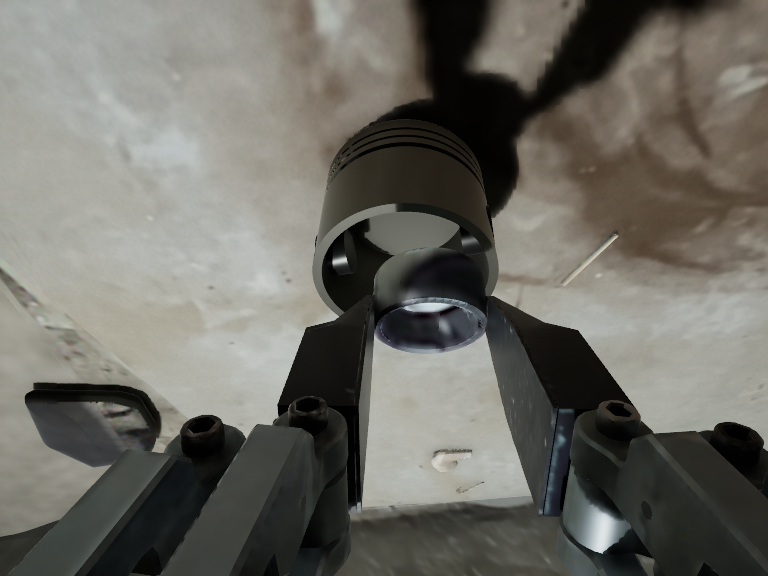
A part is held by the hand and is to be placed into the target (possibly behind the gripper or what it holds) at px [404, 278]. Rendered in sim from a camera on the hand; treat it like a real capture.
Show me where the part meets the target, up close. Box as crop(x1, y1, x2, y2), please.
crop(170, 10, 590, 430)
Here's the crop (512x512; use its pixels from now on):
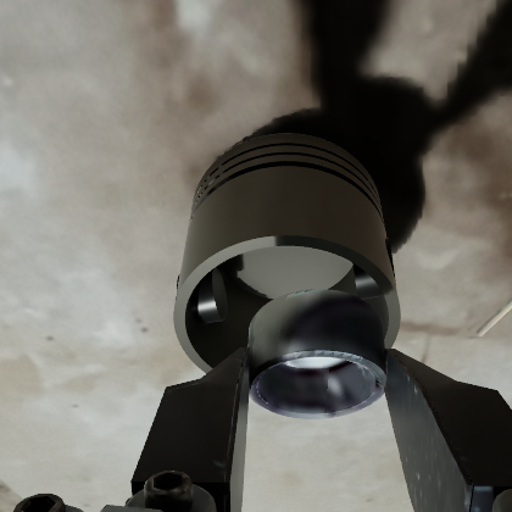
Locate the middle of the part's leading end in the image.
[315, 328]
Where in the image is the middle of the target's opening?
[286, 326]
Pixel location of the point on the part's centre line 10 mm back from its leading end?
[316, 366]
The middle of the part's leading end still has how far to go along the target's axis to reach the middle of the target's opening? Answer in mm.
21.3 mm
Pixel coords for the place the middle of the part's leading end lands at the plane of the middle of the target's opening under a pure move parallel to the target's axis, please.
[312, 267]
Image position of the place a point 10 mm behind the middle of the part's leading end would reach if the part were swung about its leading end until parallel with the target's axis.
[317, 361]
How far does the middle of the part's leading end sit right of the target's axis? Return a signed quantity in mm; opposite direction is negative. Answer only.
7.1
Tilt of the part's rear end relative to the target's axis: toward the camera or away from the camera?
Away
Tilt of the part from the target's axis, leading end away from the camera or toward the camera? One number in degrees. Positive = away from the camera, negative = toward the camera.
-11.0
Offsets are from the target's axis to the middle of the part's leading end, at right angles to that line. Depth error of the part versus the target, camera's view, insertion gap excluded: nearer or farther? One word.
nearer
